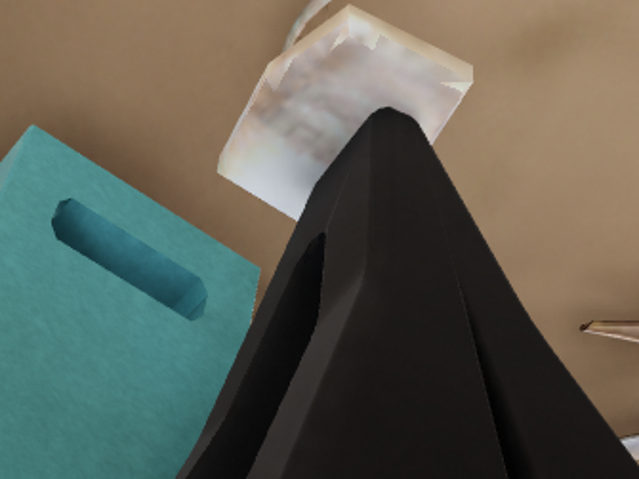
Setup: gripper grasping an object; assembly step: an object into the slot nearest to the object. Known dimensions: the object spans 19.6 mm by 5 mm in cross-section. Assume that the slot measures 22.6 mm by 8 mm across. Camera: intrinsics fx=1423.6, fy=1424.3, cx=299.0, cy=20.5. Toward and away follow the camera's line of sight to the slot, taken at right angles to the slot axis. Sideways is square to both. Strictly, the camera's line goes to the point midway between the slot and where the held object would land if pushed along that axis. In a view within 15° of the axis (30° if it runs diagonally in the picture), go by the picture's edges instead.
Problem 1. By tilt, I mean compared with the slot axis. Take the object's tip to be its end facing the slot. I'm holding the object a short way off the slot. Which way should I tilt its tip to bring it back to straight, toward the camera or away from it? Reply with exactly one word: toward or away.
toward
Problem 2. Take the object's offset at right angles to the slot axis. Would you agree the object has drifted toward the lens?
Yes
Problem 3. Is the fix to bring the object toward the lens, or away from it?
Away from the lens, 9.0 mm.
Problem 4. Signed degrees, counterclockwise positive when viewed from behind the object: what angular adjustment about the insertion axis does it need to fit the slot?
-4
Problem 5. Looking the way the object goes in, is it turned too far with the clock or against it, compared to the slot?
Against it
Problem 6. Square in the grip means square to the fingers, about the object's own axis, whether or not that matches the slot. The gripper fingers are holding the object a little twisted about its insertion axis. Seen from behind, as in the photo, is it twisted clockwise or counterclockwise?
Clockwise
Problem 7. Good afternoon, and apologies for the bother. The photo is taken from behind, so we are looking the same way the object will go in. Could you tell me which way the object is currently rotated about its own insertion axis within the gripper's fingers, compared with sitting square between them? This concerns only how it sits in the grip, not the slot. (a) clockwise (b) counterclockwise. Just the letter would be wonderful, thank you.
a
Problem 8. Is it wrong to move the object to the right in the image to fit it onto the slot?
Yes
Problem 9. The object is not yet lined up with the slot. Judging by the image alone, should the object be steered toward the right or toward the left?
Toward the left
